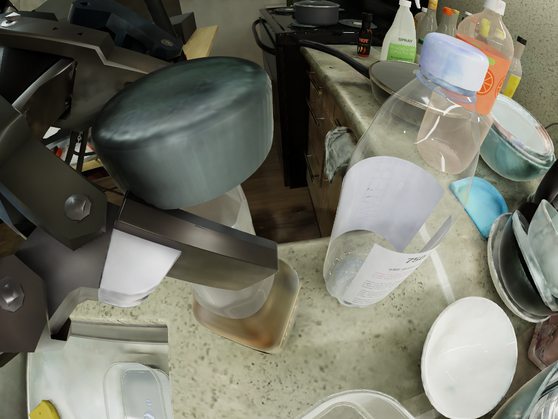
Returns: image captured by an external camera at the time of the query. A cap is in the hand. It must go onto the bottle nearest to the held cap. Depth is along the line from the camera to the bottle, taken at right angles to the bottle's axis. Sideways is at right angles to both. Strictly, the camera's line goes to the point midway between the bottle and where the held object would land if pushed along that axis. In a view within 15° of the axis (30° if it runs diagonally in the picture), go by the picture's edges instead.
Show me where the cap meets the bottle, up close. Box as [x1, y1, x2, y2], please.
[90, 0, 370, 280]
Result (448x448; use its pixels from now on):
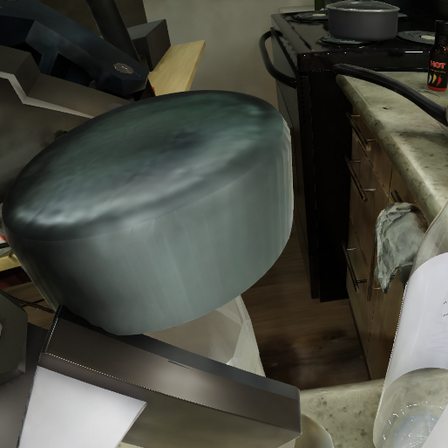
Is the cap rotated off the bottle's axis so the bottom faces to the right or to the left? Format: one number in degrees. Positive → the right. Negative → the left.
-1
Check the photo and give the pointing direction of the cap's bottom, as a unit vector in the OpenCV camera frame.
[0.02, 0.58, 0.82]
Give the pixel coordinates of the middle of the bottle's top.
(164,332)
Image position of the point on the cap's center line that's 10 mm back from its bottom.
(142,175)
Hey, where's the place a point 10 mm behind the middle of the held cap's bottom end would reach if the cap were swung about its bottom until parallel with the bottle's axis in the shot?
(140,174)
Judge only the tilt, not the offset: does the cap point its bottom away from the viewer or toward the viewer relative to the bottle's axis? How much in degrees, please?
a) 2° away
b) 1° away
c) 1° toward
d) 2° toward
a
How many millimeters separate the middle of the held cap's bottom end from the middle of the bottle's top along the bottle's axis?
24.8 mm
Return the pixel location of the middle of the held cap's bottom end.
(160,228)
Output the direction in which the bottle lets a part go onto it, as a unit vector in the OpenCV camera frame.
[0.06, 0.59, 0.81]
